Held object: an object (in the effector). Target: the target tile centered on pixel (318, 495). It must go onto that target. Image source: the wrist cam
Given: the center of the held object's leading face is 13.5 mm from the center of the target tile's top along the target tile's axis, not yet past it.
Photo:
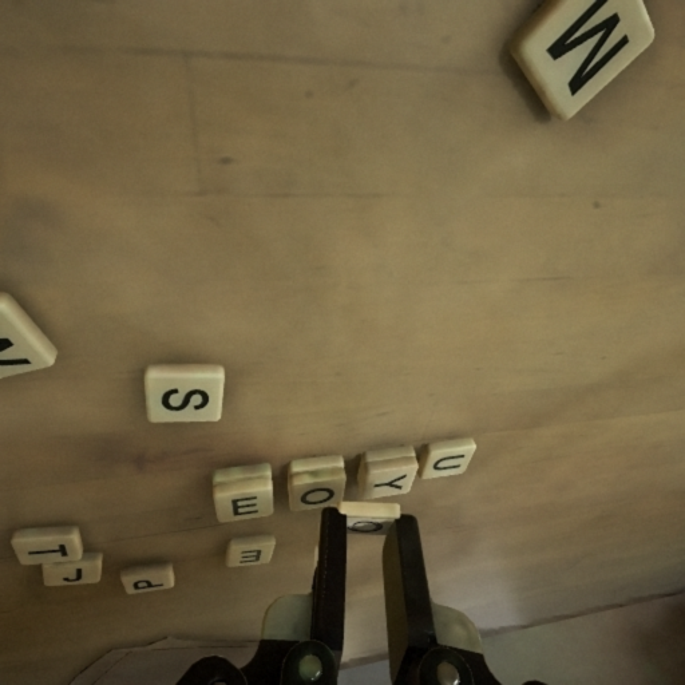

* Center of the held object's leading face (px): (365, 512)
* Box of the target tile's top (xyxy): [290, 477, 347, 513]
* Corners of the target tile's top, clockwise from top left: (290, 485), (347, 477), (342, 505), (290, 513)
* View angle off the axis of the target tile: 63°
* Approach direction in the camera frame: [-0.20, -0.68, 0.70]
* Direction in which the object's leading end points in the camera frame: [0.02, -0.79, 0.61]
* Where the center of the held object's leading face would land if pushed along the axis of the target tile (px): (355, 474)
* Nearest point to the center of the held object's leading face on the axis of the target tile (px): (324, 534)
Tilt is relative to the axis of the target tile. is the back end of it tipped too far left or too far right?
left
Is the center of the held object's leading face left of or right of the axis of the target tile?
Right
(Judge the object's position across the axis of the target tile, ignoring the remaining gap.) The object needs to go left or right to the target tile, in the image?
Left
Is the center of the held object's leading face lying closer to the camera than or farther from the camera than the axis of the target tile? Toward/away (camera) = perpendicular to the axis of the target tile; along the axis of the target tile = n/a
Closer
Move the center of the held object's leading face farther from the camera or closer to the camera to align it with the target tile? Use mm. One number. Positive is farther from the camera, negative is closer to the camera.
8.7
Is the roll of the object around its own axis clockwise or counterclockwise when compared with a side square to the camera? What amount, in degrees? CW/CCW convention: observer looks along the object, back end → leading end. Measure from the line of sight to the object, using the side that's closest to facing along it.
Clockwise, 6°
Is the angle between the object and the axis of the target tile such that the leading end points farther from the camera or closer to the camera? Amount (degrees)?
Closer, 7°
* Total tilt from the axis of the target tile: 15°
